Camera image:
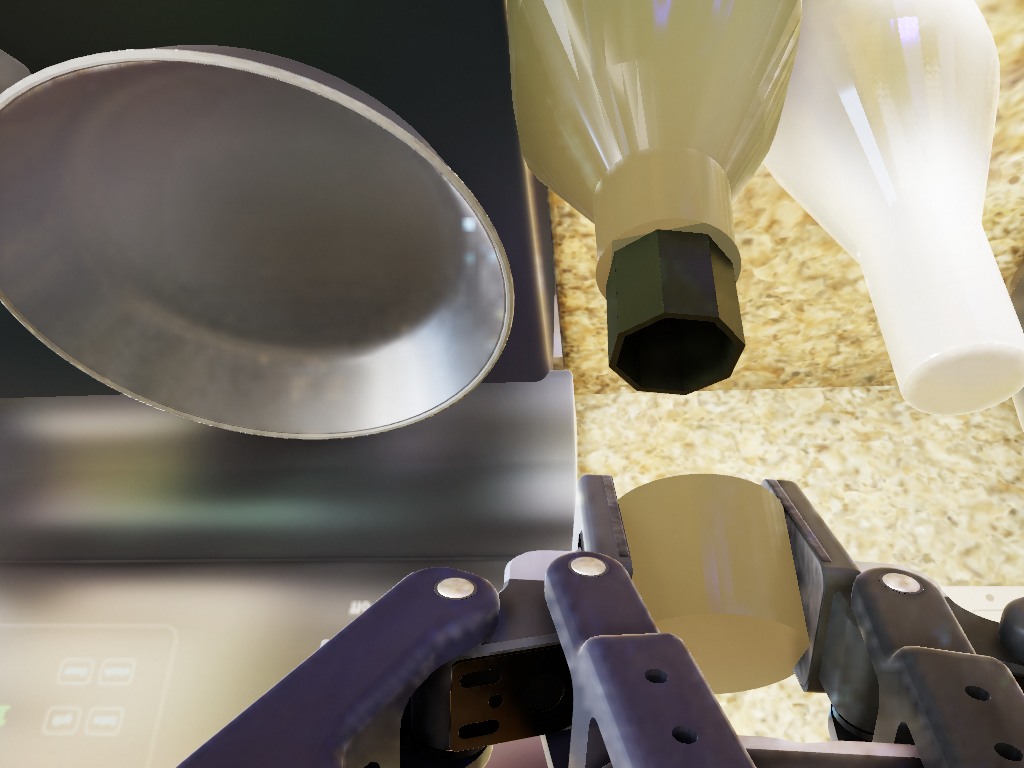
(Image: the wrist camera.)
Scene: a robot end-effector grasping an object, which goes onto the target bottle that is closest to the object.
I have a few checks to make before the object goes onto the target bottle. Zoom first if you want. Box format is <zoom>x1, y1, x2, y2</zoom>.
<zoom>400, 208, 960, 768</zoom>
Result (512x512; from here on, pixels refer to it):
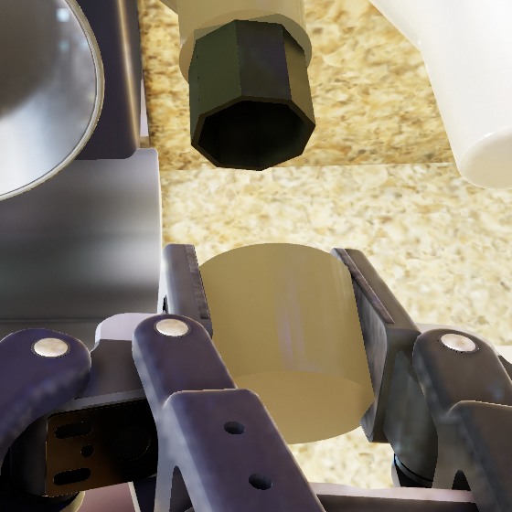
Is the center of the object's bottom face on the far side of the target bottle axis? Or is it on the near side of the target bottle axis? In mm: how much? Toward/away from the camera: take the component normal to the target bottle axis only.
Far side, 8.5 mm
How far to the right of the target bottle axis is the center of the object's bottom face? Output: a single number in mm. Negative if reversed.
0.4
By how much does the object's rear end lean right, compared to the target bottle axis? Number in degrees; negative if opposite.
1
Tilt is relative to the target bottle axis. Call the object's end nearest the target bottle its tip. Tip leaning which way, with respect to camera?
Away from the camera.
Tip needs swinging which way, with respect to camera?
Toward the camera.
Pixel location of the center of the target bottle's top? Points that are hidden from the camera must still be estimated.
(251, 135)
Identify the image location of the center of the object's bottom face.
(267, 286)
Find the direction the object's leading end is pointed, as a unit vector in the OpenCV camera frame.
[0.04, -0.76, 0.65]
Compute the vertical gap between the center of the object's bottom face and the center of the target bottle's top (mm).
31.8 mm
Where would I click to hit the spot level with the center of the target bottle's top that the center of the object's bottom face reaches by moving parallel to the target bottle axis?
(255, 158)
